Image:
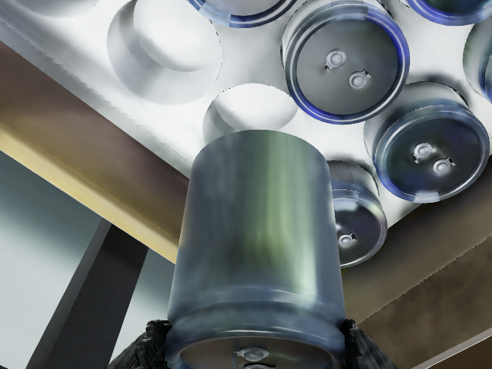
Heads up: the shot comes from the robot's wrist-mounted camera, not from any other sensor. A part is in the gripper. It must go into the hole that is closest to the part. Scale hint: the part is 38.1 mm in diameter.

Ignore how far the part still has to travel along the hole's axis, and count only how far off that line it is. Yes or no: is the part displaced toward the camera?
Yes
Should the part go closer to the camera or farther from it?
Farther
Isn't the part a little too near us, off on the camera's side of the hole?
Yes
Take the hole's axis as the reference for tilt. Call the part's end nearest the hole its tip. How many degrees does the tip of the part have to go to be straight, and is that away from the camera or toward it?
16.3°, away from the camera
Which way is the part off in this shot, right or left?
It's off to the right.
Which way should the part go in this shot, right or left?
It should go left.
